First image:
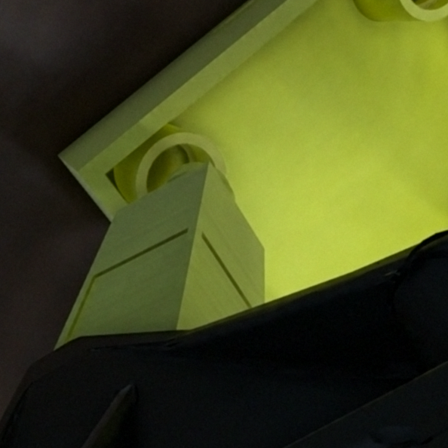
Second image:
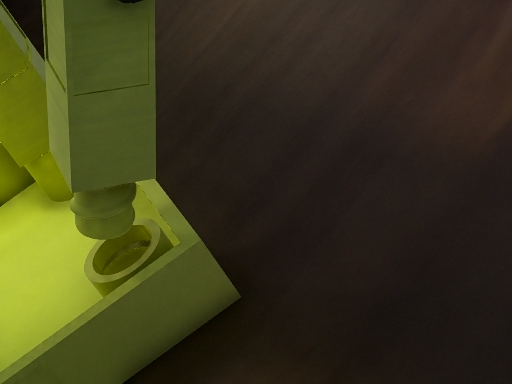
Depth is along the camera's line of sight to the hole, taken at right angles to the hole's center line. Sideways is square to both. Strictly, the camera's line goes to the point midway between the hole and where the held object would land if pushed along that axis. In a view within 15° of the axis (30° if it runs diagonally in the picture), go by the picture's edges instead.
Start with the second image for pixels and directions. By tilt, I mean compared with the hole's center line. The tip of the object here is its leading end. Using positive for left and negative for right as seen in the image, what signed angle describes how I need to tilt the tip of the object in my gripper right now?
-28°

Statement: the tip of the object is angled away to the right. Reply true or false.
false

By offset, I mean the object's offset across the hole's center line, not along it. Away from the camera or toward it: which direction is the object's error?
Away from the camera.

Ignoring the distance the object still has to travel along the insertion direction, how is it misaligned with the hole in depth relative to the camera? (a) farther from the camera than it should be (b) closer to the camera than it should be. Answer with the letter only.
a

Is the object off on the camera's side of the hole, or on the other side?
the other side
